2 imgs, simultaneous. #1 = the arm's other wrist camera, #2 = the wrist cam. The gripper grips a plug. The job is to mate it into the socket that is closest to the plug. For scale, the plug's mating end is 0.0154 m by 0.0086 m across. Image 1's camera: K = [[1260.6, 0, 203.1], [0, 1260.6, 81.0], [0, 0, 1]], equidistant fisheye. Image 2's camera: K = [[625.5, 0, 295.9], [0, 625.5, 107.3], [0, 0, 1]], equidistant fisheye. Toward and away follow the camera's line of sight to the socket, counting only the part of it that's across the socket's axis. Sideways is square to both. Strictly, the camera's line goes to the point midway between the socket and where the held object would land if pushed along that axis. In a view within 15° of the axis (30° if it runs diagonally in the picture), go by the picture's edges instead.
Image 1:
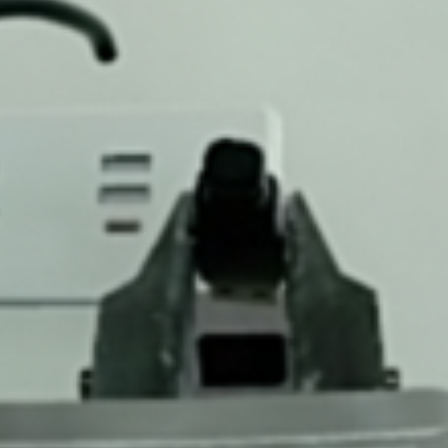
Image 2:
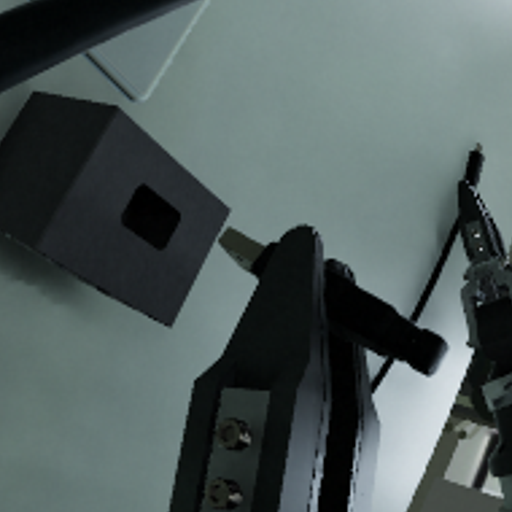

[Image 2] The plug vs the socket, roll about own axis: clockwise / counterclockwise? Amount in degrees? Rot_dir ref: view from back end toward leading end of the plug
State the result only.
Clockwise, 7°

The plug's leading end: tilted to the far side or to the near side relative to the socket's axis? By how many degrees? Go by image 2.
Far side, 2°

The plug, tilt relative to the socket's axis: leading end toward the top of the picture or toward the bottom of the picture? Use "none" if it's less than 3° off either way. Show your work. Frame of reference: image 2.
Leading end at [234, 247]
50 mm back along its center line: [420, 349]
If it were straight, that would be at [440, 309]
The difference has a component of 43.7 px toward the bottom of the picture
At about 5.47 px/mm, that's 43.7 / 5.47 = 8.0 mm
Its back end leans asin(8.0 / 50) = 9° that way, so its leading end points toward the top of the picture
Answer: Up
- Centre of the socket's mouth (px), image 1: [240, 359]
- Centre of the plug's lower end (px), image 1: [245, 291]
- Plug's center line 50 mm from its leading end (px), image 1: [234, 171]
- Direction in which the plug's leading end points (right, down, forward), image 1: [0.06, 0.49, 0.87]
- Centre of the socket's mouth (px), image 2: [152, 218]
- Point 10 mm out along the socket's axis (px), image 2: [179, 227]
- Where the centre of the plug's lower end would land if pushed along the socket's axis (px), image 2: [156, 220]
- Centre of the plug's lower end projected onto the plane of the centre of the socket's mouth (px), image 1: [249, 358]

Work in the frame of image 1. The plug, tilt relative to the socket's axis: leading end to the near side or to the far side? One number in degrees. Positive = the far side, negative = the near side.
9

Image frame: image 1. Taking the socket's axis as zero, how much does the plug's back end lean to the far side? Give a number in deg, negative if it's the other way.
-9

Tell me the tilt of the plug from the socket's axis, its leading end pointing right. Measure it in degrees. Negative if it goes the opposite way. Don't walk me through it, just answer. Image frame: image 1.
1

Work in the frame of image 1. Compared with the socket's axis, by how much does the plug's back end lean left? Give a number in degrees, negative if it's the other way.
1
